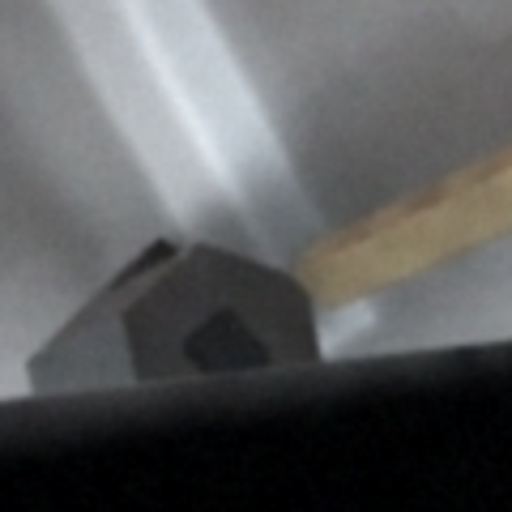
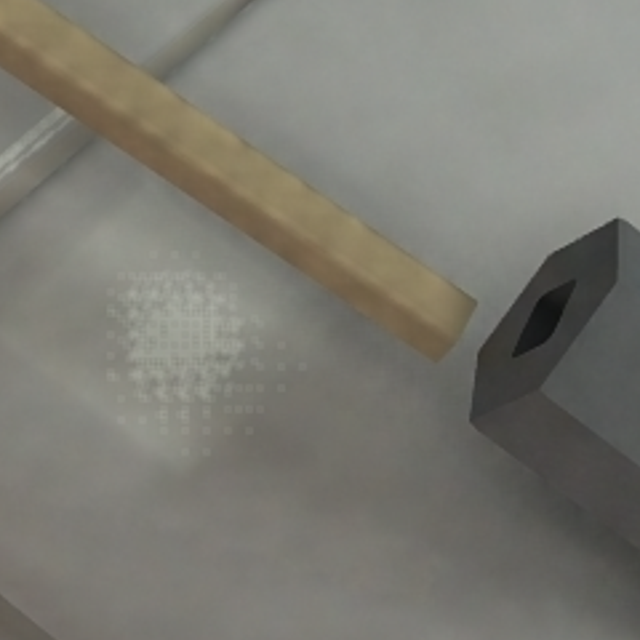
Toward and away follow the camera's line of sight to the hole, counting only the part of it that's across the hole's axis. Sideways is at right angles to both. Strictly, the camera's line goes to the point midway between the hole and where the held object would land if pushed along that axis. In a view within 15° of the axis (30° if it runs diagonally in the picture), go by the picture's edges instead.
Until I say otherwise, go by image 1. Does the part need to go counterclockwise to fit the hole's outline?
No
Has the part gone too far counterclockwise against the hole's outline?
Yes
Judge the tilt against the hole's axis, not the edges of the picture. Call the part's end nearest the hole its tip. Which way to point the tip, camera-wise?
Away from the camera.
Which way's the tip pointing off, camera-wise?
Toward the camera.
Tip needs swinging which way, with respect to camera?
Away from the camera.
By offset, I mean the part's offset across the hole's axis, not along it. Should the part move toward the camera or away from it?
toward
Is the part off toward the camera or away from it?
away
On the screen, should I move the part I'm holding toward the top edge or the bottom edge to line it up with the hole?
bottom
